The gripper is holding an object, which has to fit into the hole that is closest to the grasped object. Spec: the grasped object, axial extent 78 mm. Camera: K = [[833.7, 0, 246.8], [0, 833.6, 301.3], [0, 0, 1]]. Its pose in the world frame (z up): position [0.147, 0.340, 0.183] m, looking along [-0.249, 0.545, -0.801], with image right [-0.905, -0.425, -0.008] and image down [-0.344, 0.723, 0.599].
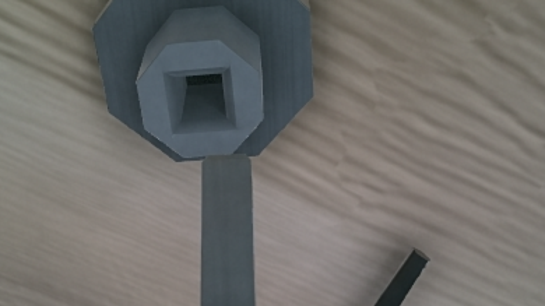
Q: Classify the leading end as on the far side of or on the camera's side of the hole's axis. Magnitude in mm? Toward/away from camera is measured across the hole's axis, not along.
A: Camera's side, 6 mm
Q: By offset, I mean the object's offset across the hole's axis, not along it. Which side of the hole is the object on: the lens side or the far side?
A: the lens side
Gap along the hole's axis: 36 mm
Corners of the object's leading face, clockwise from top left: (202, 151), (249, 149), (251, 178), (207, 180)
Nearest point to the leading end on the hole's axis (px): (188, 193)
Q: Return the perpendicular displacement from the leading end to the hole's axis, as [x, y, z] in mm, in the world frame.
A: [3.6, 7.2, 0.0]
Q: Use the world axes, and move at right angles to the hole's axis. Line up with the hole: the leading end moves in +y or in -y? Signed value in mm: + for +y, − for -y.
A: 7
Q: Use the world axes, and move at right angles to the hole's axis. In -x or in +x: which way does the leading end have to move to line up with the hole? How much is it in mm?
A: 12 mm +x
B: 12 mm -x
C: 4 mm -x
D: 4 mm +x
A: D
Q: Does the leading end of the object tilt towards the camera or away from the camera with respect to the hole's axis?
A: Towards
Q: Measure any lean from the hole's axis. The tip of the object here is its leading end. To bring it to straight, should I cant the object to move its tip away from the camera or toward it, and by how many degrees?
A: Tip away from the camera, 23°
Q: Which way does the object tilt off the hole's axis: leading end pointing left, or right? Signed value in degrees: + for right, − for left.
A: -4
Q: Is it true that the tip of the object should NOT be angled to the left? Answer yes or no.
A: yes
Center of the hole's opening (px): (200, 101)
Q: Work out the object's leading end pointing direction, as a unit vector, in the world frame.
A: [0.19, -0.35, -0.92]
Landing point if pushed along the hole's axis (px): (232, 77)
